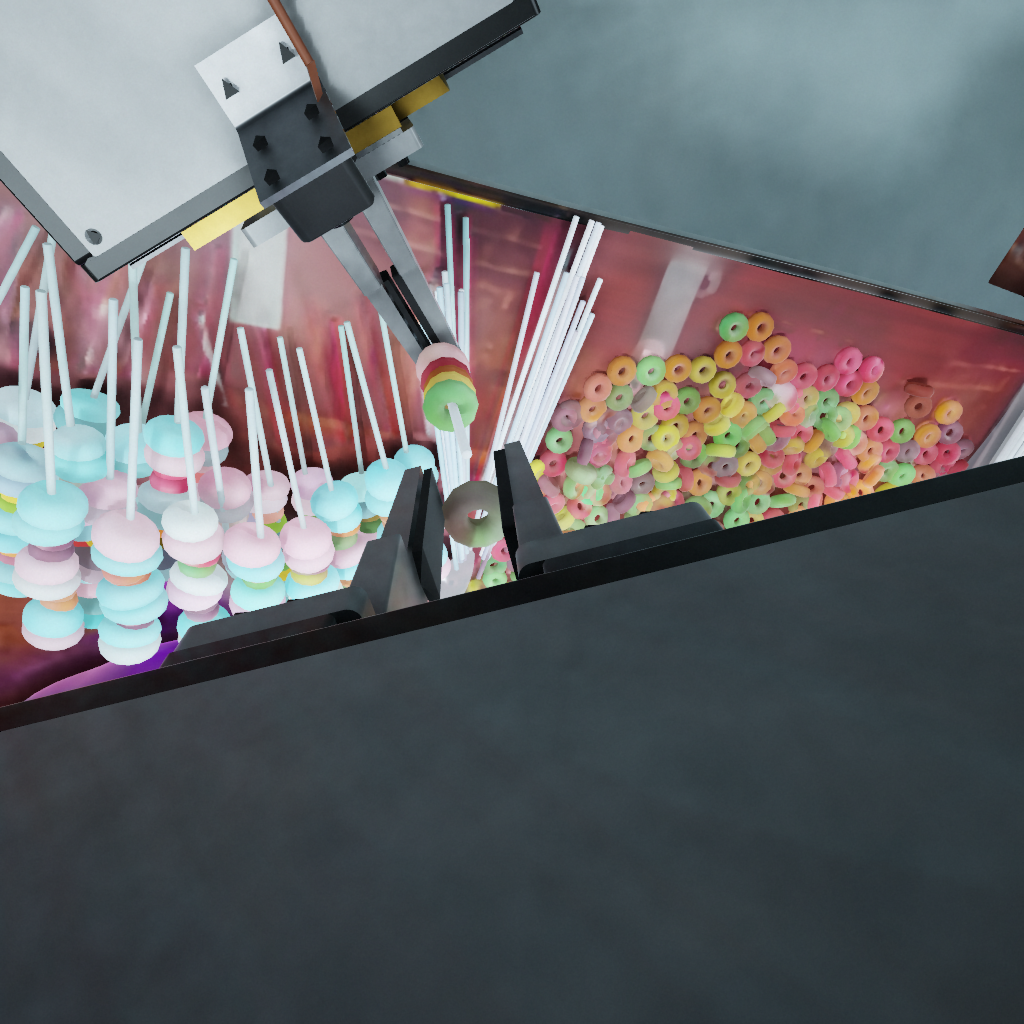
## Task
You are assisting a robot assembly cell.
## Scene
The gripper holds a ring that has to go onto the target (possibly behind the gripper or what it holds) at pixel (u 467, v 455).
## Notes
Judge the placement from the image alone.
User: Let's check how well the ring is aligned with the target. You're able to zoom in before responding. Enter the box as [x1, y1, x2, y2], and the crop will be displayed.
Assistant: [390, 390, 540, 540]
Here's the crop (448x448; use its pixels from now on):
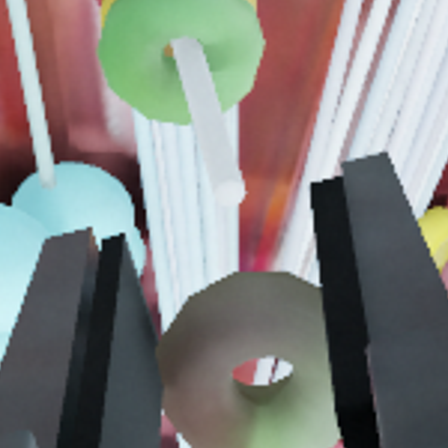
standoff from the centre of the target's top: 28.5 mm
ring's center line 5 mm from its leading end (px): [262, 379]
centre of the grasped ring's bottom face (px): [259, 347]
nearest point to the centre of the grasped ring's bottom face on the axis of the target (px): [283, 357]
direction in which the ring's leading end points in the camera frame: [-0.10, -0.55, 0.83]
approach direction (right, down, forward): [-0.21, -0.56, 0.80]
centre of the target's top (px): [230, 194]
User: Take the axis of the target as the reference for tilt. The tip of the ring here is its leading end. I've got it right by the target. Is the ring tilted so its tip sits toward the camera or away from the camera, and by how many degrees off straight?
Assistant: Tip away from the camera, 3°
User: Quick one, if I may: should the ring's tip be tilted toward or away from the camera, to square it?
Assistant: Toward
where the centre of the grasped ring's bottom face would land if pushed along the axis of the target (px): [209, 183]
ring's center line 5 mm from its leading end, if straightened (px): [269, 380]
